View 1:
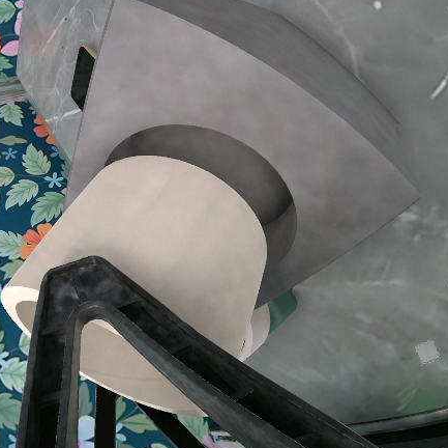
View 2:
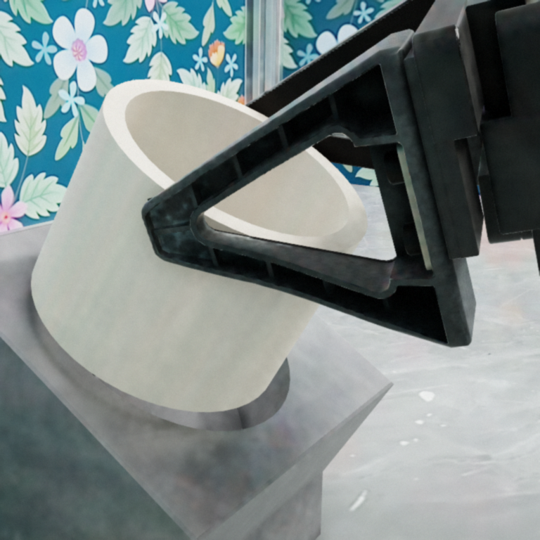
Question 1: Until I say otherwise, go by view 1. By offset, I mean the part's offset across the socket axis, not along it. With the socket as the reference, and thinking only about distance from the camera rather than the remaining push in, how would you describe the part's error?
Further from the camera than the target
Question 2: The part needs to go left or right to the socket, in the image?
Right
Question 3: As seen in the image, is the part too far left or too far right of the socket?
Too far left
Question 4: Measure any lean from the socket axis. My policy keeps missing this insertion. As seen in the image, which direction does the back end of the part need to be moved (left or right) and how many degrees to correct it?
Right, 2 degrees
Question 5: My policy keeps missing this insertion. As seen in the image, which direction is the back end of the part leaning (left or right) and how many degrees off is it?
Left, 2 degrees
